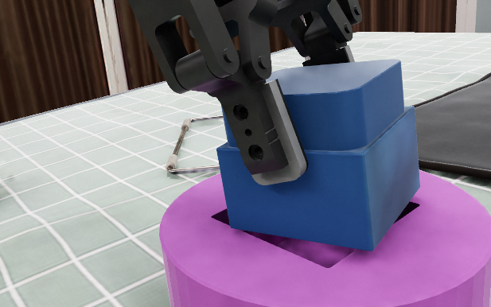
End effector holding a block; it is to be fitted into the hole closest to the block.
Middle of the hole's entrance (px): [311, 210]
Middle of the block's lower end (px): [325, 207]
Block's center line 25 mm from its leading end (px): [319, 155]
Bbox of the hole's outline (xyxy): [209, 171, 421, 269]
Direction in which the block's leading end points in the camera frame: [0.20, 0.95, 0.25]
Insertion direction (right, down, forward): [0.14, 0.94, 0.31]
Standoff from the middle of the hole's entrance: 3.3 mm
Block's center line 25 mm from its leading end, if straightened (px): [323, 155]

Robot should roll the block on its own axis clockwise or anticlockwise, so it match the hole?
clockwise

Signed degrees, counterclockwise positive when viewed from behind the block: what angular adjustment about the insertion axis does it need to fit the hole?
-13

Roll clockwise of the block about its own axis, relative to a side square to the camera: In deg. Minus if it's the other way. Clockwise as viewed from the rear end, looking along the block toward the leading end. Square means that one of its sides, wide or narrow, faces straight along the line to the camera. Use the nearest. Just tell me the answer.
+26

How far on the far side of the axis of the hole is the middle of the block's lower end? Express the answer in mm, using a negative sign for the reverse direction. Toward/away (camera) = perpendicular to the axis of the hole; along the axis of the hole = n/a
-2.9

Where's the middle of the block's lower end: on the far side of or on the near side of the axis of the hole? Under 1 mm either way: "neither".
Near side

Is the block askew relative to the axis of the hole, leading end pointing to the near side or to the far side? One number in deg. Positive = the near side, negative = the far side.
+2

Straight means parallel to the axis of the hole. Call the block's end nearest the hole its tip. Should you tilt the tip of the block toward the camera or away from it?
away

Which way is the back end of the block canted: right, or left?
It's canted left.
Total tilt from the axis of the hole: 5°
